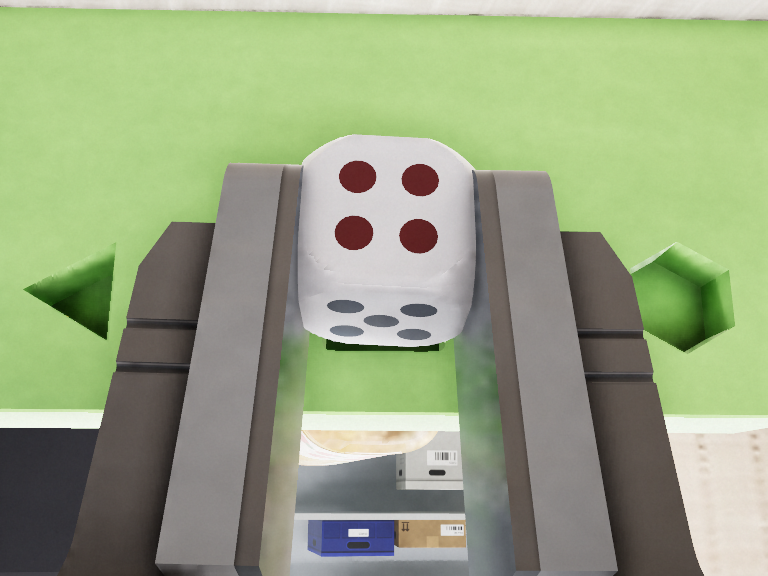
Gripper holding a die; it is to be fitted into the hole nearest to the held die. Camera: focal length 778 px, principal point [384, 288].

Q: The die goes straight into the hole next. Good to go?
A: Not yet. Swing the die's back end 8 degrees toward the bottom of the picture, pivoting on its leading end. Twist it 2 degrees anticlockwise, as seen from its back end. Move the die 0.7 mm to the right and 4.8 mm toward the top of the picture. Then push it straight in.
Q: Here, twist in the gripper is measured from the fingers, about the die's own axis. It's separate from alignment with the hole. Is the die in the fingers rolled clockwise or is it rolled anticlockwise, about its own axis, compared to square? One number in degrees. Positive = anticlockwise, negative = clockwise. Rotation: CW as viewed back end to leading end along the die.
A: -2
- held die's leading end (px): [382, 279]
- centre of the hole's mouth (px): [384, 293]
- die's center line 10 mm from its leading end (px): [385, 238]
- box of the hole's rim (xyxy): [321, 237, 445, 351]
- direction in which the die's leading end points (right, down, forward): [-0.03, 0.38, 0.92]
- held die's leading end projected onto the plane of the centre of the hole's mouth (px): [379, 326]
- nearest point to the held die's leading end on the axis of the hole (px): [389, 237]
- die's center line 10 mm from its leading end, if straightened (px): [384, 251]
